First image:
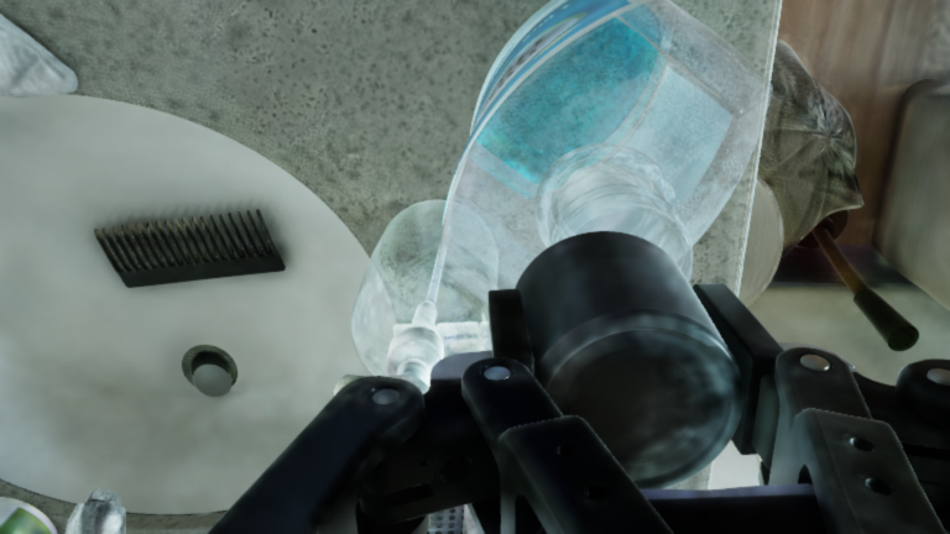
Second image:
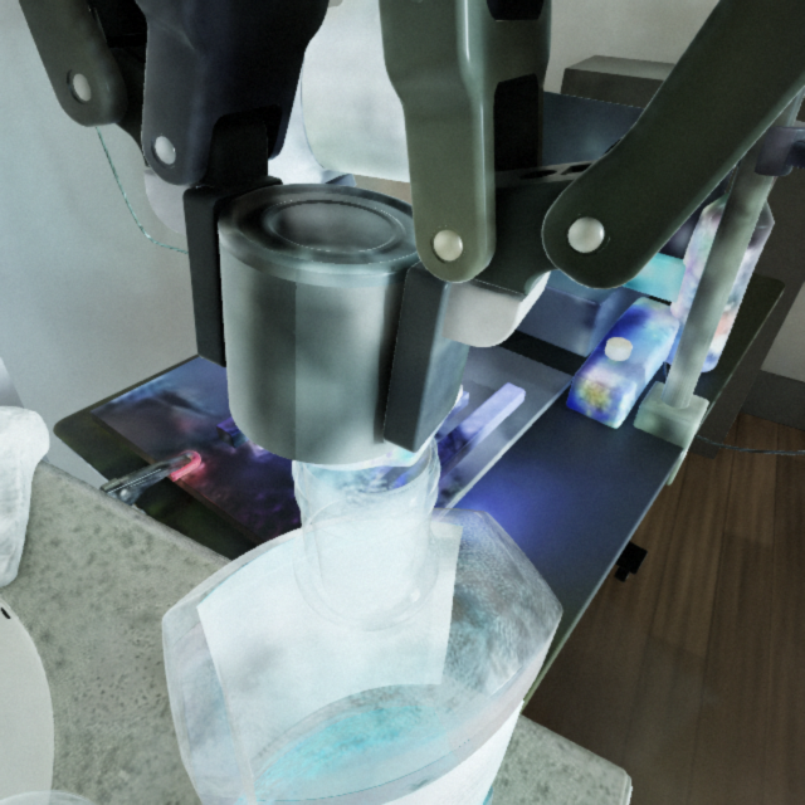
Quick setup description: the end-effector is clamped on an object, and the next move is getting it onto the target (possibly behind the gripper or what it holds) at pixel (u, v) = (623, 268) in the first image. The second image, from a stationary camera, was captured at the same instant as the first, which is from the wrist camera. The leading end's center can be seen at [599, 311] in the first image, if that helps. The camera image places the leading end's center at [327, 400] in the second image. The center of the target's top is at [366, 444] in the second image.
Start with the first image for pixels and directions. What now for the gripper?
Swing the object's tail end 4 deg to the left, pivoting on its leading end. Shift the object 8.4 mm to the right and 2.5 mm toward the viewer. Then push it straight on.
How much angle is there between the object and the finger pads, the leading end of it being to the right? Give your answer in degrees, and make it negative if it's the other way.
+1
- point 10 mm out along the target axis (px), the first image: [629, 285]
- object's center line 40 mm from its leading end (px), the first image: [635, 405]
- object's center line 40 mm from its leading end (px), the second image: [334, 230]
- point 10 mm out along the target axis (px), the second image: [366, 412]
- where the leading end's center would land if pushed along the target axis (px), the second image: [330, 446]
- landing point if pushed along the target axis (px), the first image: [593, 286]
